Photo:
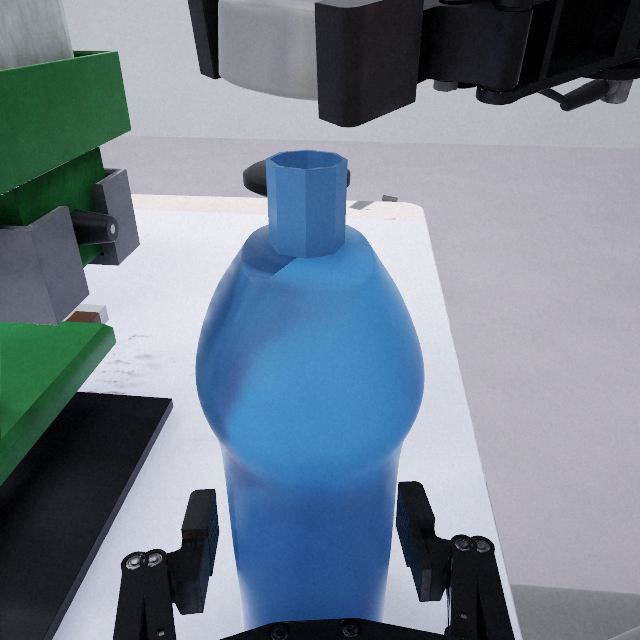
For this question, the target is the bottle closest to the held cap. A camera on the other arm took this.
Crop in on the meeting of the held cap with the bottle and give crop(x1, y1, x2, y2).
crop(210, 0, 440, 230)
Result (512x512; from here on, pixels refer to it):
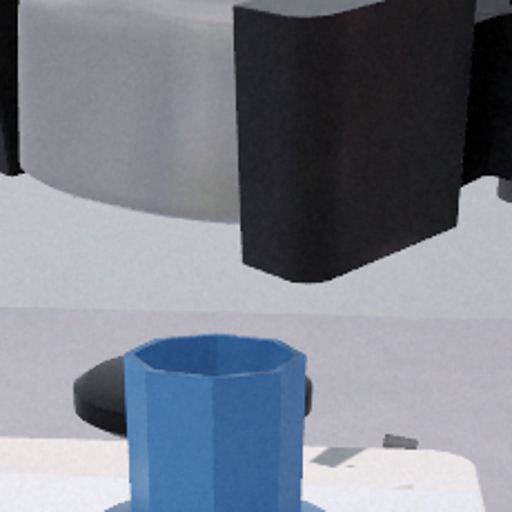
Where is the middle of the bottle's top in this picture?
(214, 354)
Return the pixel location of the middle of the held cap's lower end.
(204, 181)
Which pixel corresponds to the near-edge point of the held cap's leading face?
(202, 224)
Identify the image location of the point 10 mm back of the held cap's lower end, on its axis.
(213, 59)
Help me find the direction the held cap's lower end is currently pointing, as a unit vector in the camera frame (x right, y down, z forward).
[-0.10, 0.81, 0.57]
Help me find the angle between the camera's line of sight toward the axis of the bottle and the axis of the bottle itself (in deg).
76°
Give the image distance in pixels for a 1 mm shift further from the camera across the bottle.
2.5
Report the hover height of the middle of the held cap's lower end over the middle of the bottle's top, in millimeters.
16 mm
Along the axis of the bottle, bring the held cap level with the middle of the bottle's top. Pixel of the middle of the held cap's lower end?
(206, 358)
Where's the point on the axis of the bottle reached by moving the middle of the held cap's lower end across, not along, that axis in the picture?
(213, 179)
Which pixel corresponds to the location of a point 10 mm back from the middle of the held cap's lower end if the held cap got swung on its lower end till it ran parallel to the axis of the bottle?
(203, 57)
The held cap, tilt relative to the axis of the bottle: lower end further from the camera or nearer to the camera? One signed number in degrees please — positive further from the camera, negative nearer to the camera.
4
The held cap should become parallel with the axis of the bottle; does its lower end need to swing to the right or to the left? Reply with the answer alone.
Right
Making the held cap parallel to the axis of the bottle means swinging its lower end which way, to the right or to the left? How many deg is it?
Right, 5°
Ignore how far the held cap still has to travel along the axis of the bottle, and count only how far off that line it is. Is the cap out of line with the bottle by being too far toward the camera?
Yes
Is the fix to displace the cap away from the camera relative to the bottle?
Yes
